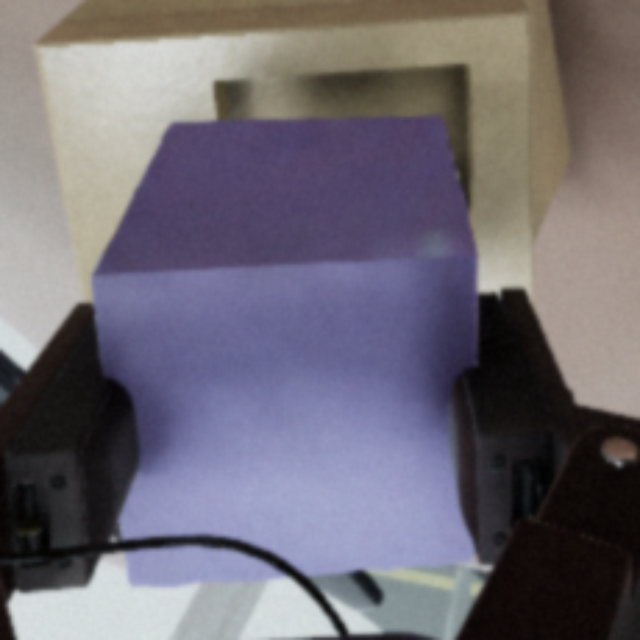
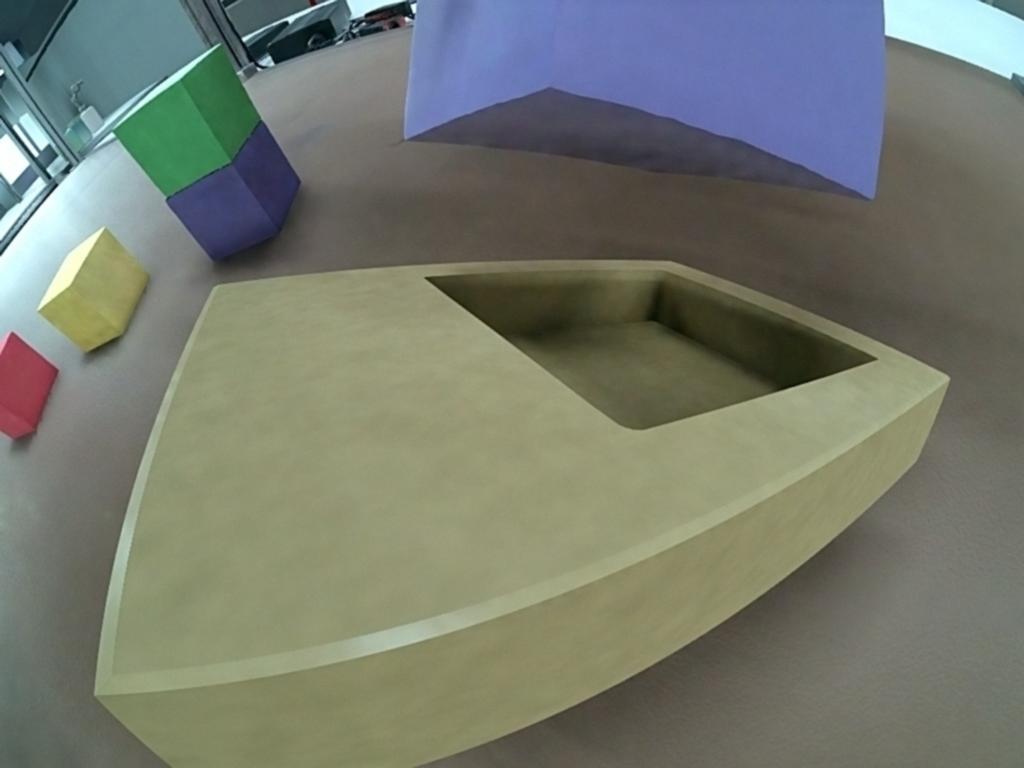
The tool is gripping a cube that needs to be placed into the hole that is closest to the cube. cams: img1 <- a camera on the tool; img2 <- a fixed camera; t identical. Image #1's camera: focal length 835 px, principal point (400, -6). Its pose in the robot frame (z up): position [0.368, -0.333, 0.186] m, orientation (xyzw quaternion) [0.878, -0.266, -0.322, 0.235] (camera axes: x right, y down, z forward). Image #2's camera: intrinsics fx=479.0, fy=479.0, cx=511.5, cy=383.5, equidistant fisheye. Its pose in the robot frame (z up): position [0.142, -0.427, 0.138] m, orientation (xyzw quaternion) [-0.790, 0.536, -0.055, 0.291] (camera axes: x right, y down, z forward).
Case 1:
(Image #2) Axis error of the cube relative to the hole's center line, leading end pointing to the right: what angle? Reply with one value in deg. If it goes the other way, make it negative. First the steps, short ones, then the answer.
Leading end at (627, 152)
20 mm back along its center line: (637, 36)
If it were straight, that would be at (637, 35)
The difference has a component of 0.2 px to the right
At about 6.31 px/mm, that's 0.2 / 6.31 = 0.0 mm
Its back end leans asin(0.0 / 20) = 0° that way
Final answer: 0
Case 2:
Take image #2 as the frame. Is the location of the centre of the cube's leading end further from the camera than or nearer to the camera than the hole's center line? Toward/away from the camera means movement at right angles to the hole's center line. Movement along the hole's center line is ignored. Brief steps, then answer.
Image #2: leading end at (627, 152), hole at (654, 310)
Image #1: leading end at (311, 233), hole at (350, 183)
Let g be the gap along the axis, d the offset away from image #2's camera, and s the offset to the right in image #2
s ≈ -7.8 mm
In image #2 it looks 24.6 mm out along the axis: 0.97 g + 0.25 d + 0.01 s = 24.6
In image #1 it looks 11.4 mm out along the axis: 0.49 g - 0.71 d + 0.51 s = 11.4
Solving: g = 26.3 mm, d = -3.5 mm
Final answer: nearer
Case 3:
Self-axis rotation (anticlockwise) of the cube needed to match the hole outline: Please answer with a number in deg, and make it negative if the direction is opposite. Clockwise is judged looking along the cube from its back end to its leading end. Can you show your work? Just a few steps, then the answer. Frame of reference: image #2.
Across its leading end, its midline runs from (443, 125) to (745, 182)
Matched to the hole, that would run from (447, 124) to (739, 181)
So it's rolled about 3° clockwise
Final answer: 3
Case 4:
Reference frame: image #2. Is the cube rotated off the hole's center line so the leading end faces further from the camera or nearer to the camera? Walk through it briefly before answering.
Leading end at (627, 152)
20 mm back along its center line: (637, 36)
If it were straight, that would be at (637, 35)
The difference has a component of 1.5 px further from the camera
At about 1.78 px/mm, that's 1.5 / 1.78 = 0.8 mm
Its back end leans asin(0.8 / 20) = 2° that way, so its leading end points nearer to the camera
Final answer: nearer
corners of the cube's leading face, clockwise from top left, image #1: (168, 119), (443, 112), (440, 336), (186, 347)
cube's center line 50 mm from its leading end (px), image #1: (297, 389)
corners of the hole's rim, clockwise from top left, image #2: (421, 276), (662, 269), (880, 359), (627, 434)
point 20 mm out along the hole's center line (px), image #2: (671, 197)
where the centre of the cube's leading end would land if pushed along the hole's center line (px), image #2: (609, 308)
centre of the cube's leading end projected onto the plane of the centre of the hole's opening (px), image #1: (318, 176)
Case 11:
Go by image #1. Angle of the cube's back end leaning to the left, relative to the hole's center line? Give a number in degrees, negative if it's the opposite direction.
-1
